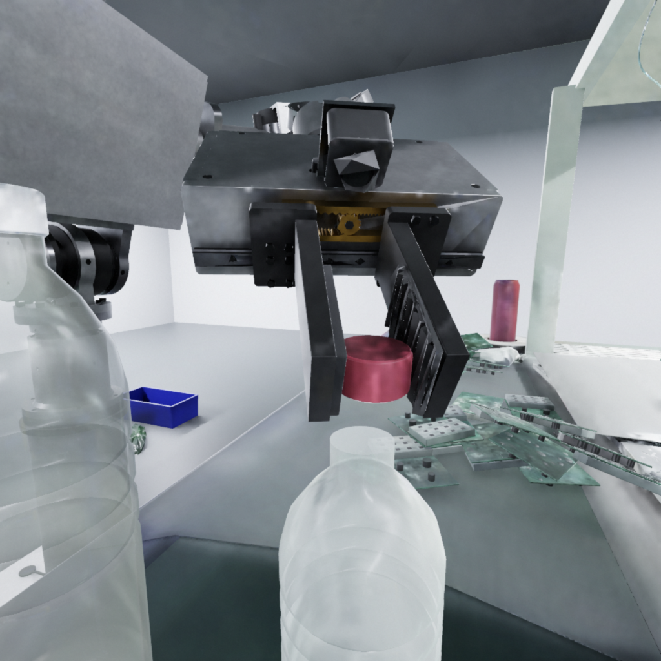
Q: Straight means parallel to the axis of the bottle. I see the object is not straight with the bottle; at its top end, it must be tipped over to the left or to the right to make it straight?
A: It must be tipped to the left.
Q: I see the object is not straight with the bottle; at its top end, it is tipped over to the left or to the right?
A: It is tipped to the right.
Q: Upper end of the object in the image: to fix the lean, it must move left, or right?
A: left
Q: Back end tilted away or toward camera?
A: toward
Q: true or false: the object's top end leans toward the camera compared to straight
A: true
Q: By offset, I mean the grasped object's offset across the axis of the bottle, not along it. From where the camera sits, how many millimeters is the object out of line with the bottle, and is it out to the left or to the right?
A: 2.7 mm, to the right
